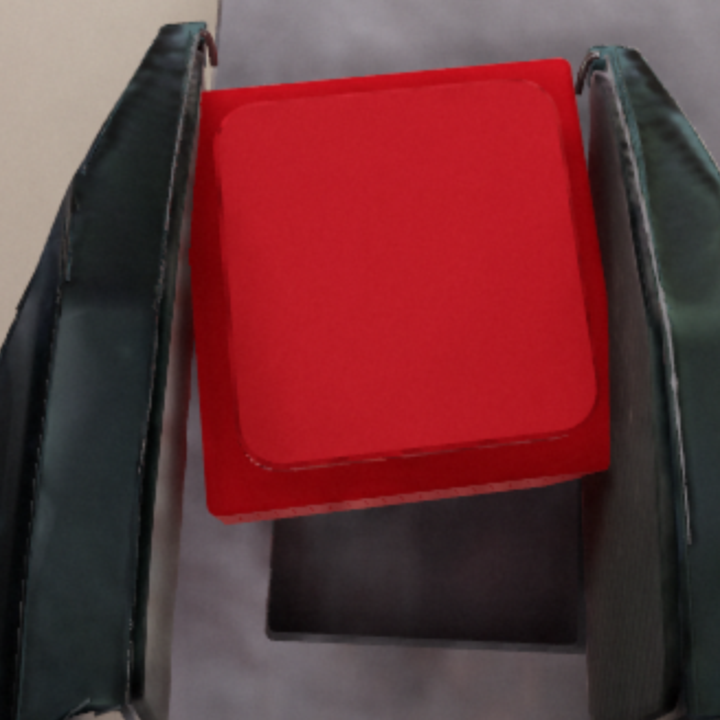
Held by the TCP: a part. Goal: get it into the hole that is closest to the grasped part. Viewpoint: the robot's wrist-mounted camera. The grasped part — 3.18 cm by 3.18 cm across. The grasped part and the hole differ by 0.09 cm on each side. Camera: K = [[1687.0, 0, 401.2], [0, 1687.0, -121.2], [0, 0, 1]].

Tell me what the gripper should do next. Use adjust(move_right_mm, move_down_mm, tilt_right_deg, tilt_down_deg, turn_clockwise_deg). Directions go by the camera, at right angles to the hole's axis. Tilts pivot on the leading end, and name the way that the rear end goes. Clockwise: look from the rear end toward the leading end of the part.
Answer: adjust(7.8, 11.6, -1, 0, 9)
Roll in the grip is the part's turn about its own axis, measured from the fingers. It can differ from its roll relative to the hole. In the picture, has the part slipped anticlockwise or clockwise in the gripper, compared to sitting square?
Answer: anticlockwise
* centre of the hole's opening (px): (446, 461)
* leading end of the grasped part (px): (370, 332)
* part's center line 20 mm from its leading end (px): (384, 305)
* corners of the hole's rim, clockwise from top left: (288, 279), (614, 297), (616, 656), (263, 640)
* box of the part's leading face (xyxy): [196, 156, 554, 525]
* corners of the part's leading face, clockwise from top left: (196, 188), (508, 156), (554, 484), (220, 525)
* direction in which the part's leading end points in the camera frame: [-0.07, 0.37, 0.93]
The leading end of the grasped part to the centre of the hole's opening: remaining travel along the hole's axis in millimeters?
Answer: Can't tell exactly when looking along the axis: about 1 to 20 mm. A side view would settle it.
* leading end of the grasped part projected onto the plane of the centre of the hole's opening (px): (368, 339)
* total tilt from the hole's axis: 1°
